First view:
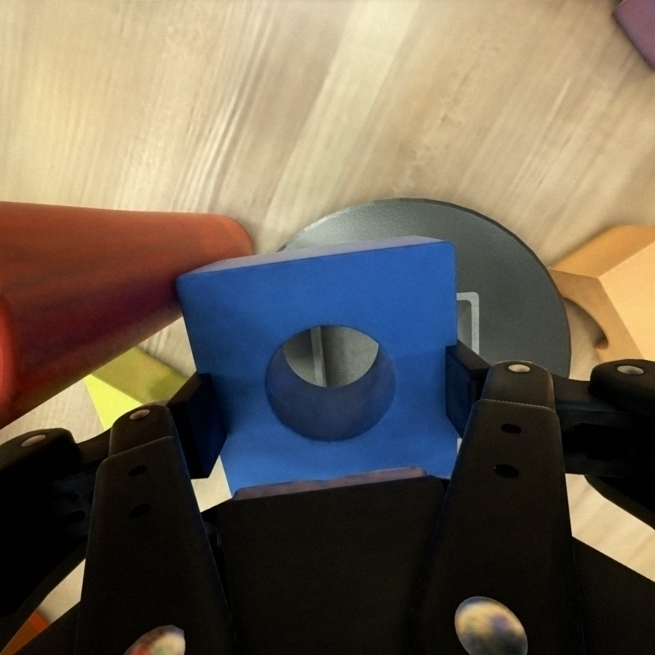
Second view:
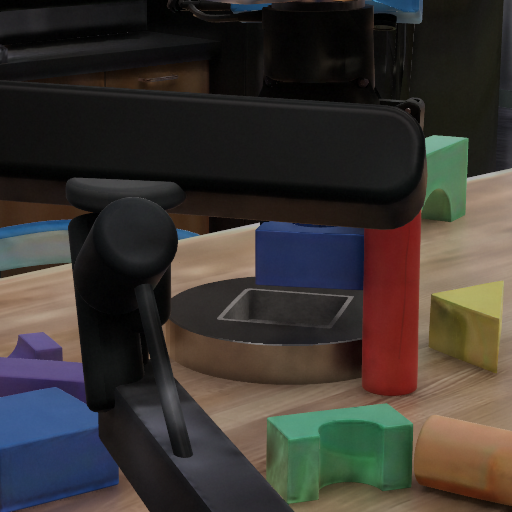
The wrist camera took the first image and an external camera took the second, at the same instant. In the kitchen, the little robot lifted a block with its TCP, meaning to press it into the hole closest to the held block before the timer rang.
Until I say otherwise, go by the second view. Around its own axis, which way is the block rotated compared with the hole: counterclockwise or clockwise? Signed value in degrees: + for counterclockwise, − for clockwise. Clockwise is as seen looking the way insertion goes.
1
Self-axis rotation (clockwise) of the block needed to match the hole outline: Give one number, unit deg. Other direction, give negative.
1
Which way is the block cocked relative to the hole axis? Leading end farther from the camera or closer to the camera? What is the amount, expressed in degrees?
Closer, 3°
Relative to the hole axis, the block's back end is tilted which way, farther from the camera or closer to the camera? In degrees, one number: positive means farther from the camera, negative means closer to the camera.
3
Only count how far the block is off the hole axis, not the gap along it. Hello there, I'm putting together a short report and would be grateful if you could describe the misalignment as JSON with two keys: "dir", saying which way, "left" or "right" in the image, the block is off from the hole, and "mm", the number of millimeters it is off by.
{"dir": "right", "mm": 22.9}
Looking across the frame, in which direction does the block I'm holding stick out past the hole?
To the right.
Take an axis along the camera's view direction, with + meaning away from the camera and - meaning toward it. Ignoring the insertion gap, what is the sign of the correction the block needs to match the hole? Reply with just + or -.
+
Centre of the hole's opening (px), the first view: [396, 378]
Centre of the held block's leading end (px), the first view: [329, 343]
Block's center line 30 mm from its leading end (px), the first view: [329, 375]
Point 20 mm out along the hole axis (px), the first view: [404, 395]
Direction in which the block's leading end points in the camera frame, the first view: [0.00, -0.30, 0.95]
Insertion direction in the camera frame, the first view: [0.02, -0.26, 0.96]
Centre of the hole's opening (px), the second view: [286, 307]
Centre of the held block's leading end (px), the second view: [319, 275]
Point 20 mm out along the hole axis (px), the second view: [286, 280]
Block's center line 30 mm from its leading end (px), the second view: [319, 233]
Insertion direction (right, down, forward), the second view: [-0.01, 0.97, 0.26]
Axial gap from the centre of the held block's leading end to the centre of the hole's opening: 3.52 cm
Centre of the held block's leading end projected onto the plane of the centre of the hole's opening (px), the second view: [318, 324]
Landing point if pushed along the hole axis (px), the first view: [330, 321]
